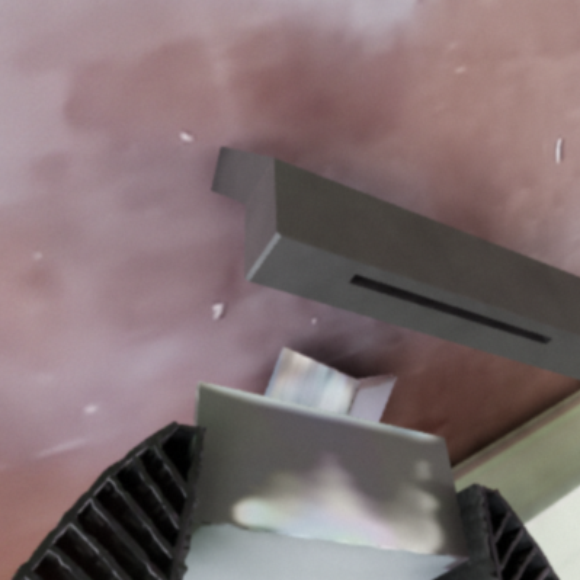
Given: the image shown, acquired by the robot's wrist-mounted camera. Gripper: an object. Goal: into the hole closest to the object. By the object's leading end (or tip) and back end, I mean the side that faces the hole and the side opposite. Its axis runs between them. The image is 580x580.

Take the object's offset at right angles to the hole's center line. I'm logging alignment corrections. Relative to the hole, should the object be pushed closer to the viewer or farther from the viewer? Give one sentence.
It should be pushed farther from the viewer.
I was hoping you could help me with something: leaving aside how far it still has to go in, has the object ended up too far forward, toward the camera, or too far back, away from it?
forward
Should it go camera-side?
No.
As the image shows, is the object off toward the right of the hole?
No
